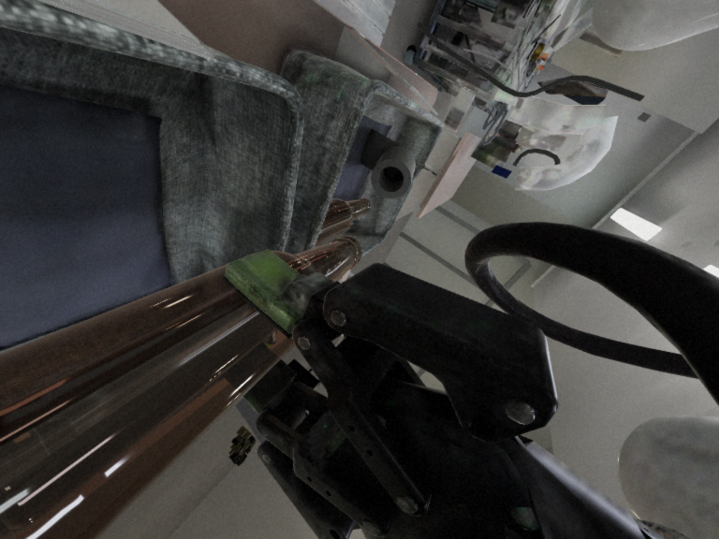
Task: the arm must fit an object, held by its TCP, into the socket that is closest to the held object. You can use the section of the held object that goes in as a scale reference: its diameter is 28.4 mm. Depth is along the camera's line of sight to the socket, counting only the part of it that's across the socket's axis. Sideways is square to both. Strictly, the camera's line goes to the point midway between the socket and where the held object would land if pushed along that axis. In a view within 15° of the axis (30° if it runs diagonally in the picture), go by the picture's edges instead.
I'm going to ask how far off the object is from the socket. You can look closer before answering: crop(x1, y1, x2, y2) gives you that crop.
crop(280, 130, 490, 340)
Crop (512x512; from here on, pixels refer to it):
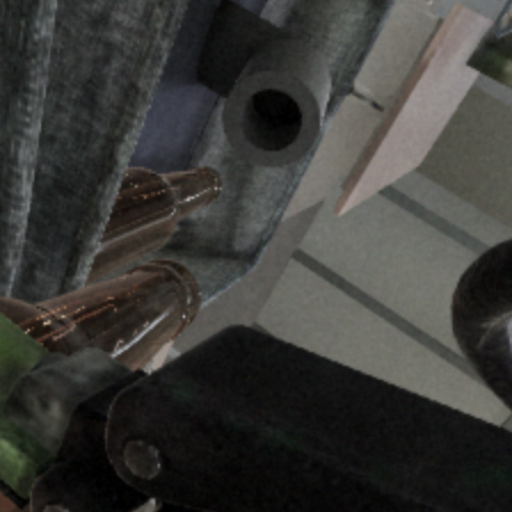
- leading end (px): (169, 293)
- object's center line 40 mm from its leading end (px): (109, 332)
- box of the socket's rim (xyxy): [240, 89, 301, 151]
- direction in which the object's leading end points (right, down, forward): [0.40, -0.35, 0.85]
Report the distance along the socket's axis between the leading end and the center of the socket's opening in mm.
Unclear at this size: roughly 149 to 186 mm. A closer look would settle it.
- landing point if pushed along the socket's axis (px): (251, 124)
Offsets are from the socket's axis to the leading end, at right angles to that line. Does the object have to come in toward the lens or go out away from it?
in
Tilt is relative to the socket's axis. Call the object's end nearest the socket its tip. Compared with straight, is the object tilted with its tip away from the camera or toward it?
It's tilted with its tip away from the camera.
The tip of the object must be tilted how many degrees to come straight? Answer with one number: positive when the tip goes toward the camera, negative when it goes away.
+12°
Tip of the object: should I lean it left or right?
Left.
